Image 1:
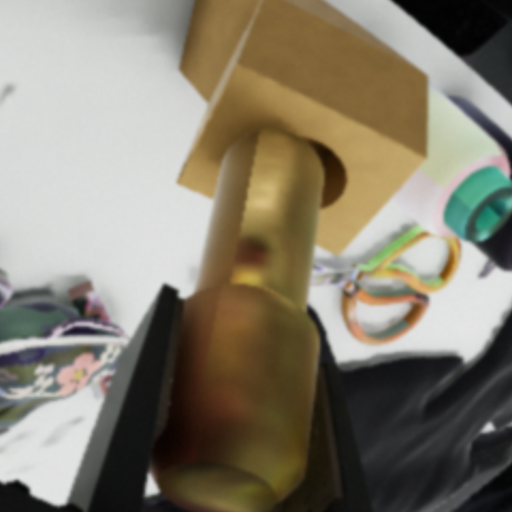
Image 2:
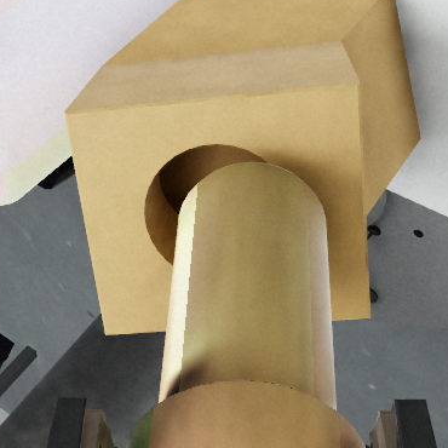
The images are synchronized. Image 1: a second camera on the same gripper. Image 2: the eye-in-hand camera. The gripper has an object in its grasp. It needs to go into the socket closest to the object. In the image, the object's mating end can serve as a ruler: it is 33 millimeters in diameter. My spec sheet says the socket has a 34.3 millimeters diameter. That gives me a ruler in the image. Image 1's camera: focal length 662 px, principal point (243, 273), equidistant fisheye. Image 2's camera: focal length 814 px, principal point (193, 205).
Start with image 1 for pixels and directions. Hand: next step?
Tilt the object's rear end 3° left and 9° farther from the camera, pivoting on its leading end. Move the object 7.3 mm right and 2.9 mm farther from the camera. Then push it straight in.
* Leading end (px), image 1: (273, 170)
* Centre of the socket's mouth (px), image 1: (295, 175)
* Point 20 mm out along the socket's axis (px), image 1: (285, 218)
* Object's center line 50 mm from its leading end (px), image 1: (255, 277)
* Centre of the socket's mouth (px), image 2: (218, 215)
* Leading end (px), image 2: (251, 221)
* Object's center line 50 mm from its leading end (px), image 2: (248, 377)
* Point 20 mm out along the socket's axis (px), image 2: (213, 252)
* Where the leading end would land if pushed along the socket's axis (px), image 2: (252, 216)
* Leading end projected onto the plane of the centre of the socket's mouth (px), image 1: (275, 163)
